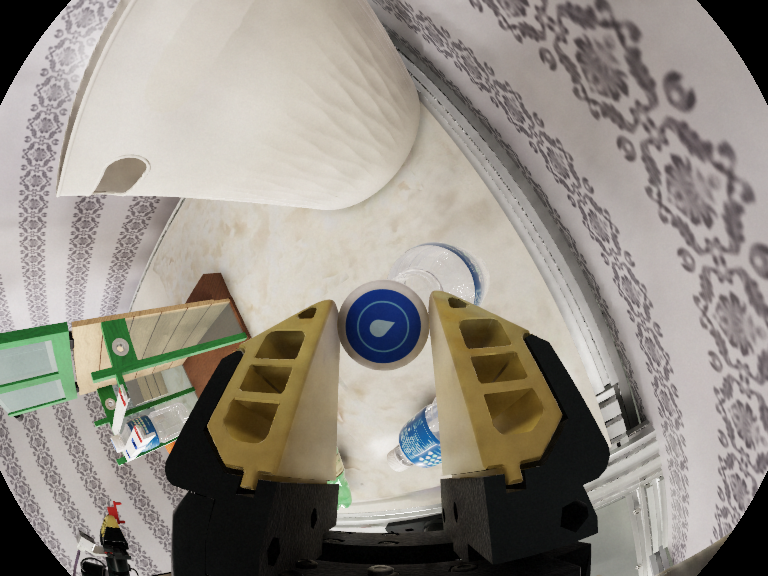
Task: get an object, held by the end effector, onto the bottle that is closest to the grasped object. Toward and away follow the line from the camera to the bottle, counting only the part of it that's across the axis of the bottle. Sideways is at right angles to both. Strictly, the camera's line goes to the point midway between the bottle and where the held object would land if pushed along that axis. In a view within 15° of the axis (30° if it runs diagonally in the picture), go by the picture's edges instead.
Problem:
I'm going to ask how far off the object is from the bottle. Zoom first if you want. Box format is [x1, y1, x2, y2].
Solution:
[320, 250, 480, 410]
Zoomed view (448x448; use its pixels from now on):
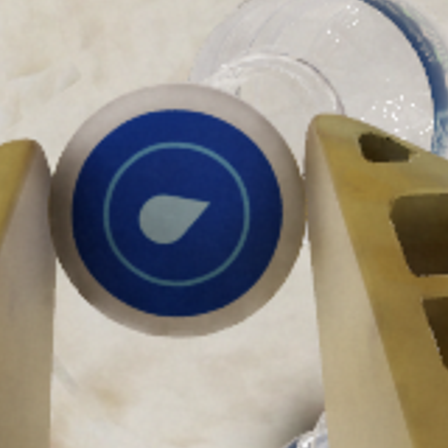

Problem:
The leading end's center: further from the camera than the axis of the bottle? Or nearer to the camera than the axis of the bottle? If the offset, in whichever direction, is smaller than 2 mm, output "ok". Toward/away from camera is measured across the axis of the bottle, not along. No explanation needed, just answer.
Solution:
nearer

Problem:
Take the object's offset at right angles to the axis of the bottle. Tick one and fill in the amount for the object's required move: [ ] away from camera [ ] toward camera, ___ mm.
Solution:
Away from camera, 3 mm

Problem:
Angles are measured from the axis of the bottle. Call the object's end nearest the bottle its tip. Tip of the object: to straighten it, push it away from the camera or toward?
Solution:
Toward

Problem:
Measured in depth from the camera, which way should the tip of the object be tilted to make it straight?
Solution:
Toward the camera

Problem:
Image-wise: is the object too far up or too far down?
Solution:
Too far down
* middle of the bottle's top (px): [241, 143]
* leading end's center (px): [180, 198]
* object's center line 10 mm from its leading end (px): [177, 208]
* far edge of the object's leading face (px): [77, 246]
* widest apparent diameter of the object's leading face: 232 px
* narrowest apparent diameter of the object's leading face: 228 px
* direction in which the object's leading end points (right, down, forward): [0.03, -0.01, 1.00]
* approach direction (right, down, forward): [0.40, -0.09, 0.91]
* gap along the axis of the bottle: 37 mm
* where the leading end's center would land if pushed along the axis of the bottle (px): [265, 157]
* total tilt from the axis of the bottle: 22°
